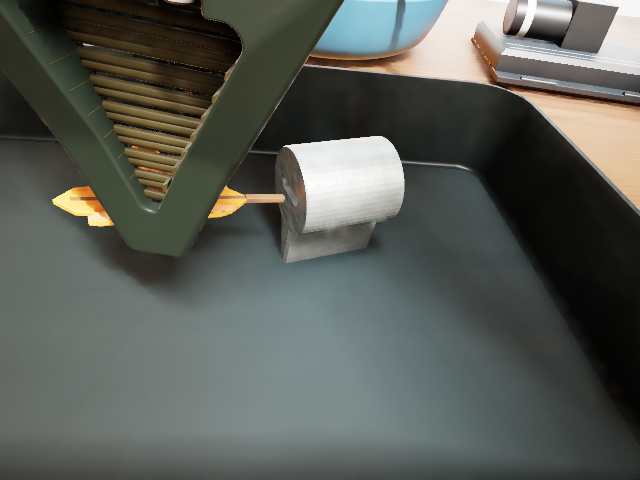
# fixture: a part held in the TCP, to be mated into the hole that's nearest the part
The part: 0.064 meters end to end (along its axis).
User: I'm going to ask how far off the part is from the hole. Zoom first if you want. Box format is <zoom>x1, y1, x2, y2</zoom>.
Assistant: <zoom>180, 140, 320, 280</zoom>
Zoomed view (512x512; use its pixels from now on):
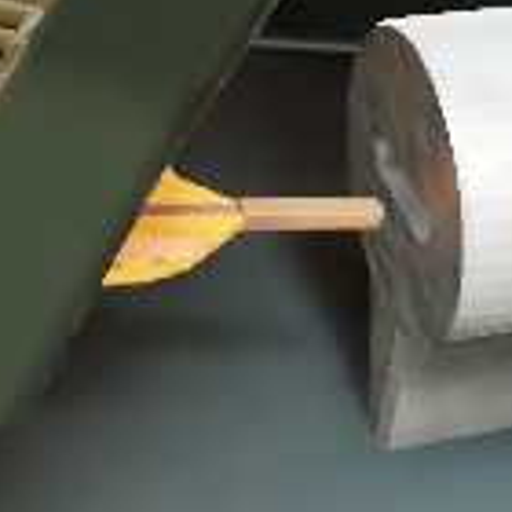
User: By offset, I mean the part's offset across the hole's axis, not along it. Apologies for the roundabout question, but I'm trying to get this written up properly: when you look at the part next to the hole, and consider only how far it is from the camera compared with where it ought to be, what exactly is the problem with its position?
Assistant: It's too close to the camera
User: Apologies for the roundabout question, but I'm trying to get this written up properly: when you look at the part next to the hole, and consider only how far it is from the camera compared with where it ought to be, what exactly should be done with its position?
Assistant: Move it farther from the camera
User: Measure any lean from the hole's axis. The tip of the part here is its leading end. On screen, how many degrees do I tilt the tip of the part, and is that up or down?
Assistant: 7°, up
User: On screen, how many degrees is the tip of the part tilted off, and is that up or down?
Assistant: 7°, down
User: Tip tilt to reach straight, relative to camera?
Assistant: 6° toward the camera.
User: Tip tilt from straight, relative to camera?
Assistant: 6° away from the camera.
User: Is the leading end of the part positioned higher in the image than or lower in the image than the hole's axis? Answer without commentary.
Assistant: lower
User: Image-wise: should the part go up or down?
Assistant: Up
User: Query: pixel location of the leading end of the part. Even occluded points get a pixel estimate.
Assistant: x=379, y=212
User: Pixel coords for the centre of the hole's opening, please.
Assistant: x=401, y=189
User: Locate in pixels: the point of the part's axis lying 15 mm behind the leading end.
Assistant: x=214, y=214
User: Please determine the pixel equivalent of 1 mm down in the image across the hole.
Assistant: 11.3
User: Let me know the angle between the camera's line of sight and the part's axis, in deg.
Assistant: 66 deg
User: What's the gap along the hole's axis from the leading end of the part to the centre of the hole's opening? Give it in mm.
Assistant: 3 mm
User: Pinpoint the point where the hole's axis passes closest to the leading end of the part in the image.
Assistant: x=370, y=193
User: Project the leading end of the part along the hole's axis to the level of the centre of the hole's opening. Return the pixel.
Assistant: x=410, y=207
